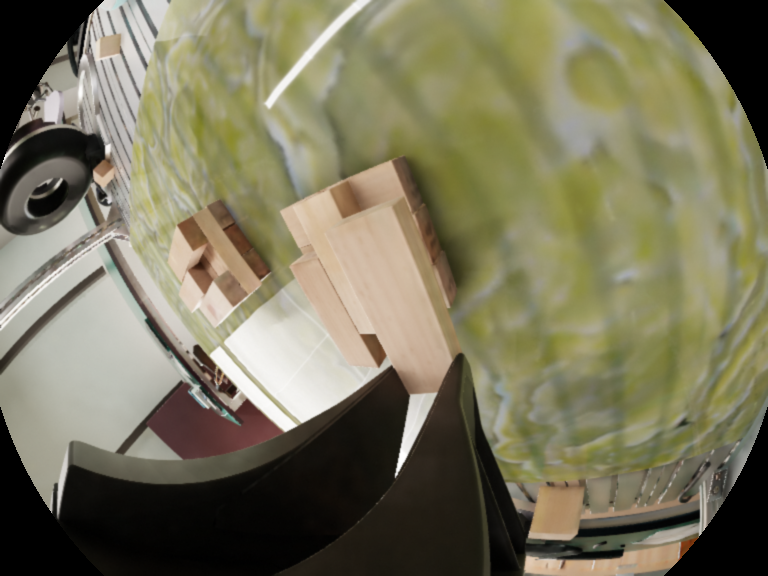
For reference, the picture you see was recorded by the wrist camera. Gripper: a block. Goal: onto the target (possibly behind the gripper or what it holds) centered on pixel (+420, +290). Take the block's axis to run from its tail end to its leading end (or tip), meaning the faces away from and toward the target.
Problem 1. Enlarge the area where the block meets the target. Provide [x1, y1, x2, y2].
[320, 170, 600, 450]
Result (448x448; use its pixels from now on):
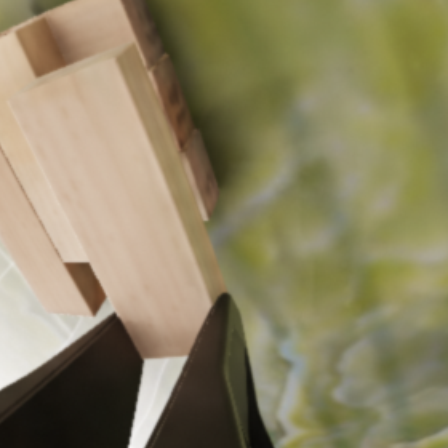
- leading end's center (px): (146, 206)
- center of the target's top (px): (160, 192)
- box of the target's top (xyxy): [110, 150, 210, 226]
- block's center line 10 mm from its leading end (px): (137, 230)
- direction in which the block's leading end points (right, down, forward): [0.29, -0.50, 0.82]
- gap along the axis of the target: 25 mm
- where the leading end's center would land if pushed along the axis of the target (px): (177, 155)
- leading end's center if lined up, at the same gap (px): (129, 244)
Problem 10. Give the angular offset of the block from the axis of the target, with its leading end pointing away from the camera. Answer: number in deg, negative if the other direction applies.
8
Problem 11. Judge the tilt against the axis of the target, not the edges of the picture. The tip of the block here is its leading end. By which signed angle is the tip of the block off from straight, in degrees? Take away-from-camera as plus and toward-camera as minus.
+8°
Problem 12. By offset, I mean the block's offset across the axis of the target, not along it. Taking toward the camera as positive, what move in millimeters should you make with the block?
-15 mm
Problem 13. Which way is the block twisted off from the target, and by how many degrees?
Counterclockwise, 2°
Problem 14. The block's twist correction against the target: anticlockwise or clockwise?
The twist correction is clockwise.
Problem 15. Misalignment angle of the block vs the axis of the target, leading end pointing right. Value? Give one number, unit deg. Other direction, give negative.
-6
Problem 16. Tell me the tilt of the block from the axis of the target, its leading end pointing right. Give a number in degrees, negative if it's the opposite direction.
-6
